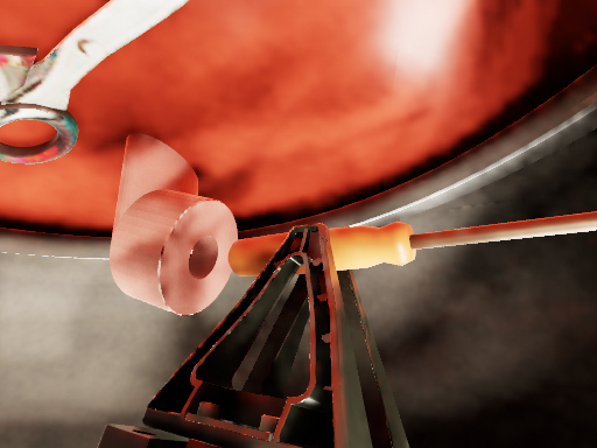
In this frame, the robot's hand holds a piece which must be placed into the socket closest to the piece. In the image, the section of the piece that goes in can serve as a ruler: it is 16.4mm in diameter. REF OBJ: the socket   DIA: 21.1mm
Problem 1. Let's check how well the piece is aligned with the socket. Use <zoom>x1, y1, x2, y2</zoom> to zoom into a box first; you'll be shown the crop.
<zoom>160, 160, 300, 300</zoom>
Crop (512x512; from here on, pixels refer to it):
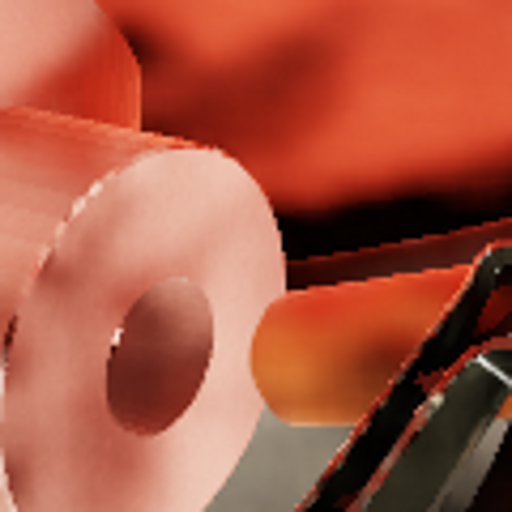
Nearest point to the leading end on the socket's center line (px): (283,393)
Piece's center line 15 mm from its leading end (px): (373,351)
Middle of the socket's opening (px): (162,357)
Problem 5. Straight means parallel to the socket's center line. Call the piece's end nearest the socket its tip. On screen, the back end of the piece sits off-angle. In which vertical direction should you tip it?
Down
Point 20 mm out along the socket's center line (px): (292,395)
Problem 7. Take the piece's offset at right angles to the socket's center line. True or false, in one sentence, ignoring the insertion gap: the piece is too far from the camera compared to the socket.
False, it is not too far from the camera.
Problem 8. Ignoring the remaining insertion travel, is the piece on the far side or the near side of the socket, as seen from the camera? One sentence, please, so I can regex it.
It is on the near side.
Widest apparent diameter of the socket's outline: 167 px
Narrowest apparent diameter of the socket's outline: 98 px
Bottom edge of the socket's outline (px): (136,437)
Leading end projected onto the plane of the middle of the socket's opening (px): (149,326)
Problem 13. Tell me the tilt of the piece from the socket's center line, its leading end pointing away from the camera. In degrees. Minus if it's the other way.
11
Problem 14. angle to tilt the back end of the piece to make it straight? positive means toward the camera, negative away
-11°
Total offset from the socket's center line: 5.7 mm
